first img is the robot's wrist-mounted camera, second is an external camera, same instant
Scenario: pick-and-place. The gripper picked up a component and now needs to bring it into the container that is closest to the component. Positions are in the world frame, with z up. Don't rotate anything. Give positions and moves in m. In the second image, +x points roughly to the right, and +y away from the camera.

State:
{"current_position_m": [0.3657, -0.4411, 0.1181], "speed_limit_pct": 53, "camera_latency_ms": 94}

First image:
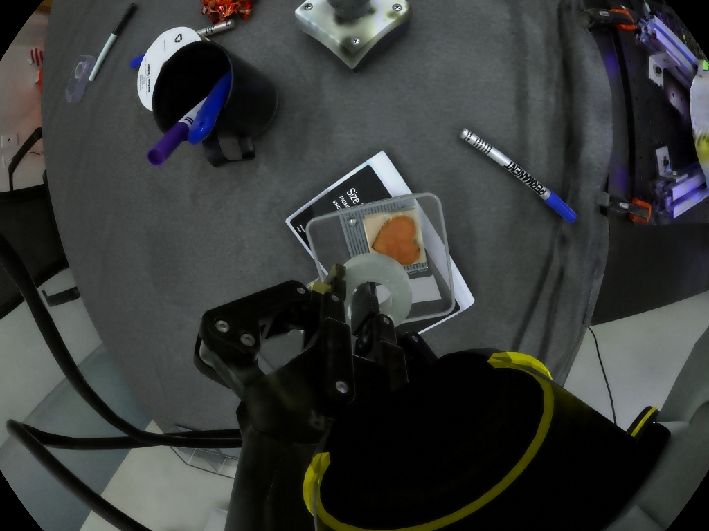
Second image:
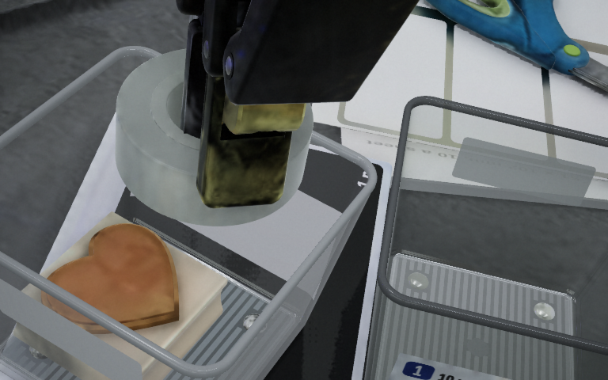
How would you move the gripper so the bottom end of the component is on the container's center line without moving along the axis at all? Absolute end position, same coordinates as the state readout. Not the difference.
[0.3535, -0.4424, 0.1181]
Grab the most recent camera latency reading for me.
94 ms
